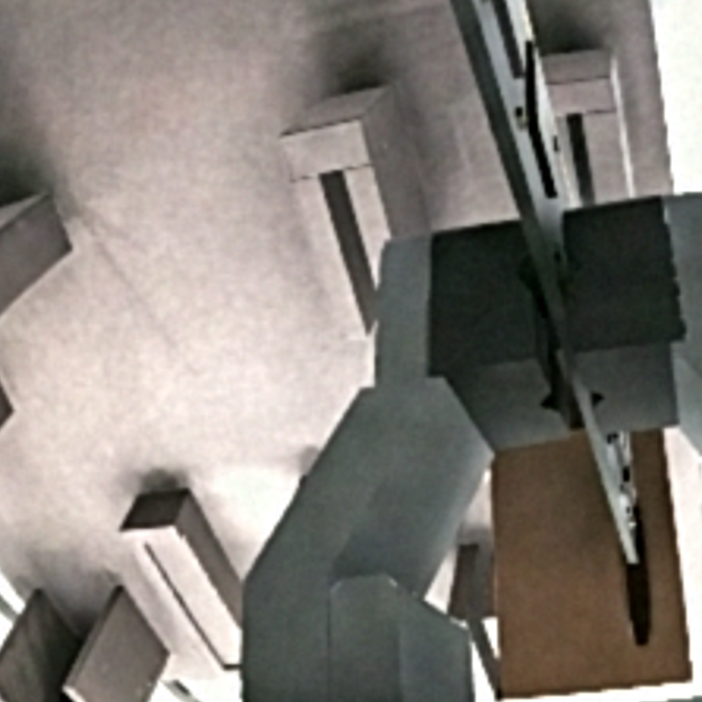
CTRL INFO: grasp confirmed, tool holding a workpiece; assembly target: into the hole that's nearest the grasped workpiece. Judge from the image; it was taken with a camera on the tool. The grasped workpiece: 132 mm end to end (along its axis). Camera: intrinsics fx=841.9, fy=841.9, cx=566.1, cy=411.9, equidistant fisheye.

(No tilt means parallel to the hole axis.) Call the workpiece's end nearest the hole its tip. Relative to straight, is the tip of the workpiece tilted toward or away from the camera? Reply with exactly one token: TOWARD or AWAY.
TOWARD

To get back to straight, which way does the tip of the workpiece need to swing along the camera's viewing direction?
Away from the camera

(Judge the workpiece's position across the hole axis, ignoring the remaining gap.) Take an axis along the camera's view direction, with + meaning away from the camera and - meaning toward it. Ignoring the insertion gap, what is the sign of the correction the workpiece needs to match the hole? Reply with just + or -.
-

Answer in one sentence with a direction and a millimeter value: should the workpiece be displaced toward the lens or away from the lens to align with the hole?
It should be displaced 12.1 mm toward the lens.
